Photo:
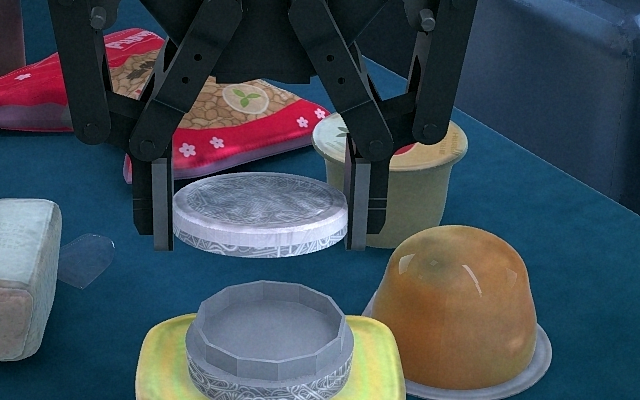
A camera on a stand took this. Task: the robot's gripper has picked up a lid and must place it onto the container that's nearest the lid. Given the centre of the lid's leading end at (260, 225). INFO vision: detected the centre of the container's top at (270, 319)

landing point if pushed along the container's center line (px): (259, 319)
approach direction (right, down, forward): [-0.03, 0.88, 0.47]
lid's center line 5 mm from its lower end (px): (260, 211)
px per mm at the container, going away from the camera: 1.5
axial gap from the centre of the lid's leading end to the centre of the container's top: 40 mm
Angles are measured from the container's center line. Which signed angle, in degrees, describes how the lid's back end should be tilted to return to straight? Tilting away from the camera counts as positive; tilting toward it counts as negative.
-8.5°
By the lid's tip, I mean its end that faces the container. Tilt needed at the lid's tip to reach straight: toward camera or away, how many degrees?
Away, 8.5°
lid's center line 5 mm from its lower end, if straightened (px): (260, 212)
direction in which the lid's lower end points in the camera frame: [-0.02, 0.94, 0.33]
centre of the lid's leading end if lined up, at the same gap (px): (271, 225)
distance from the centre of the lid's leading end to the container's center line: 4 mm
